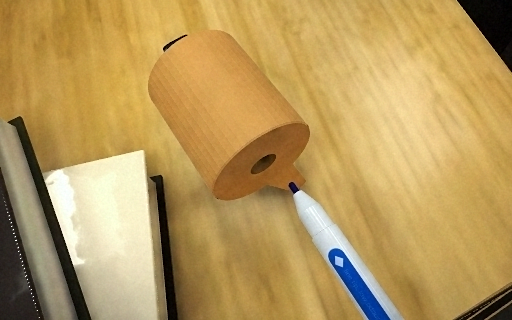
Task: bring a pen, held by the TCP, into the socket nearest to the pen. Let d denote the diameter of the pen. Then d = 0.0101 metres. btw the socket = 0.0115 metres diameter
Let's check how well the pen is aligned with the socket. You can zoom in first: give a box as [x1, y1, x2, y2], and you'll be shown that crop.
[210, 80, 390, 260]
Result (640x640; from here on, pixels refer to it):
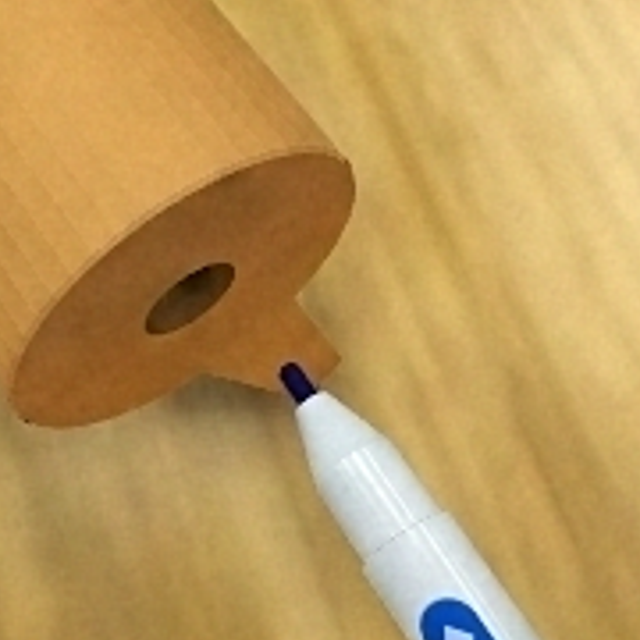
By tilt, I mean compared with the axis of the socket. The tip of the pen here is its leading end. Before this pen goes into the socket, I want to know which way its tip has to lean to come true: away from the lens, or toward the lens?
Toward the lens
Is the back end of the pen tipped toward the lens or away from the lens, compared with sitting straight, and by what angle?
Toward the lens, 3°
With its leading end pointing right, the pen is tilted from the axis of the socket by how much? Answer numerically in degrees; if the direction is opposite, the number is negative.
3
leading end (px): (285, 365)
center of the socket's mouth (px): (190, 299)
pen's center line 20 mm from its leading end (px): (394, 524)
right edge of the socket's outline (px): (233, 267)
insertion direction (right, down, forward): [-0.55, -0.74, 0.39]
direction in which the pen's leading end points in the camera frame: [-0.49, -0.75, 0.44]
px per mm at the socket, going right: 9.4
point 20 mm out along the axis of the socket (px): (299, 447)
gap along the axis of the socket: 11.7 mm
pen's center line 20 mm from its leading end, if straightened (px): (403, 520)
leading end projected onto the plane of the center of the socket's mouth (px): (222, 283)
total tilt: 4°
